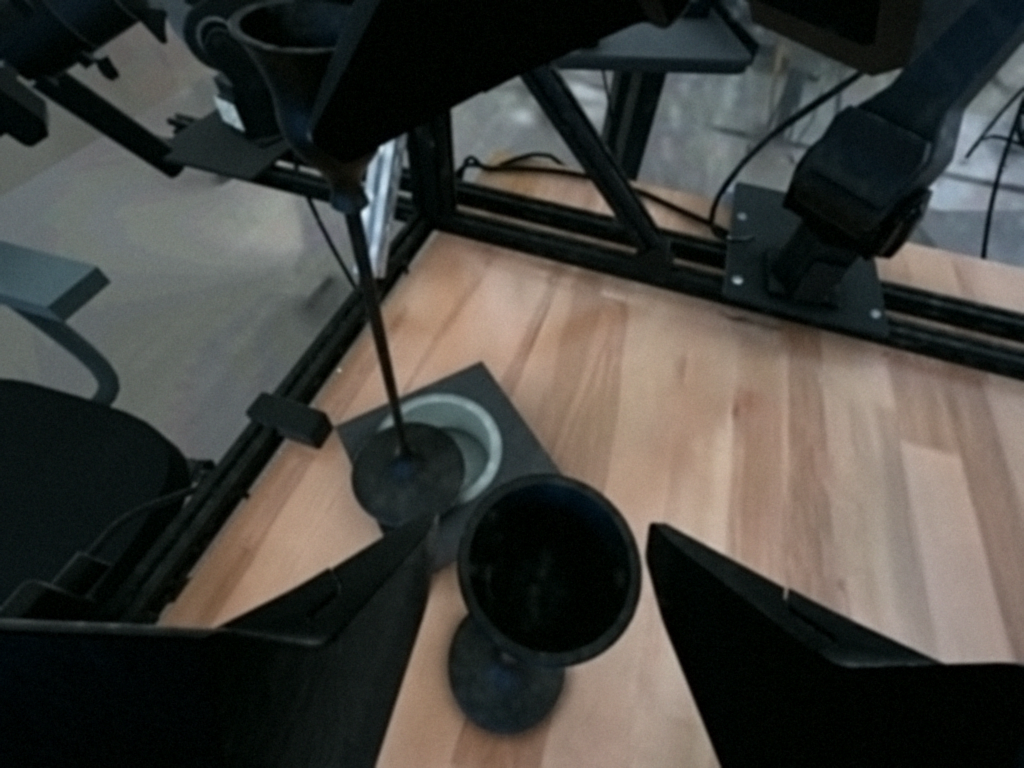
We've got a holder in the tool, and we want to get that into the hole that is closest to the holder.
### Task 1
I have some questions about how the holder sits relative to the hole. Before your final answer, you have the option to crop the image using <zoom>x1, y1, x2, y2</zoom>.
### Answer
<zoom>120, 120, 710, 710</zoom>
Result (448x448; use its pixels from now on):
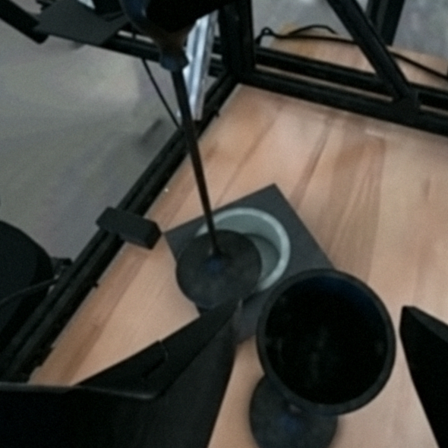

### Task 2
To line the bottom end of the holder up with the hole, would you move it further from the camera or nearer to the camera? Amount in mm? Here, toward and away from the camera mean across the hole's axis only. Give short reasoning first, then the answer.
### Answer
Lower end at [219, 267], hole at [240, 248]
Gap along the axis ≈ 4.5 mm
Pushed straight in, it lands at [220, 269]
Its miss has a component of 14.8 px nearer to the camera
Scale that way ≈ 1.06 px/mm
Offset = 14.8 / 1.06 = 14.0 mm
Final answer: Further, 14.0 mm

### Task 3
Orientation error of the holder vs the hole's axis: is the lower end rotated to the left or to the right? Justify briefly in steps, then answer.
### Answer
Lower end at [219, 267]
50 mm back along its center line: [213, 236]
If it were straight, that would be at [210, 238]
The difference has a component of 3.4 px to the right
At about 1.47 px/mm, that's 3.4 / 1.47 = 2.3 mm
Its rear end leans asin(2.3 / 50) = 3° that way, so its lower end points to the left
Final answer: Left

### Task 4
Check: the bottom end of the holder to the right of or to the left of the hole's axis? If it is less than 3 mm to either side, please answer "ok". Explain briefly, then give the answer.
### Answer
Lower end at [219, 267], hole at [240, 248]
Gap along the axis ≈ 4.5 mm
Pushed straight in, it lands at [220, 269]
Its miss has a component of 24.6 px to the left
Scale that way ≈ 1.21 px/mm
Offset = 24.6 / 1.21 = 20.3 mm
Final answer: Left

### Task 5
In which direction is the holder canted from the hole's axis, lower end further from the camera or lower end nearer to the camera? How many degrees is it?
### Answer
0°
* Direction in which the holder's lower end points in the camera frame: [-0.08, 0.59, 0.80]
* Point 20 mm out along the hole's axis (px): [238, 237]
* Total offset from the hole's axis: 24.7 mm
